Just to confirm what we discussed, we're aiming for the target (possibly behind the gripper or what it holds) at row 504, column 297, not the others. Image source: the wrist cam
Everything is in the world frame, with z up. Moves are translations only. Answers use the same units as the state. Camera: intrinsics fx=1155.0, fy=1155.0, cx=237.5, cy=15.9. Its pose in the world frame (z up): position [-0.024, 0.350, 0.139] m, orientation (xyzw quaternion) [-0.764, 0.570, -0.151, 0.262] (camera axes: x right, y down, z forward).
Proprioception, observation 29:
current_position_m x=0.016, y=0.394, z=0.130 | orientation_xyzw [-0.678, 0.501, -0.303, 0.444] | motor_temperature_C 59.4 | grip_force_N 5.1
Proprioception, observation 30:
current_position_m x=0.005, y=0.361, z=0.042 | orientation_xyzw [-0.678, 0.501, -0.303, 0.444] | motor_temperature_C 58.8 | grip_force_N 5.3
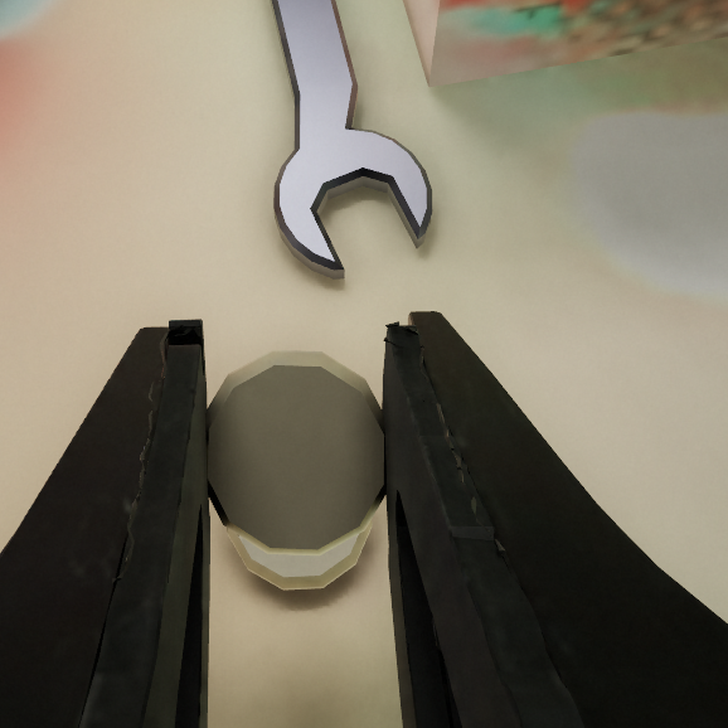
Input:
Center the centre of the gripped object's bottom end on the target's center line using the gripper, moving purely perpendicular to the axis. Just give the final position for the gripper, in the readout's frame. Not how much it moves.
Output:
x=0.007, y=0.362, z=0.042
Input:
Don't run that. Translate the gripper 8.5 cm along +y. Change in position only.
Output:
x=0.000, y=0.085, z=0.000
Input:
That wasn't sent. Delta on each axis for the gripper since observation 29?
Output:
x=-0.011, y=-0.033, z=-0.088
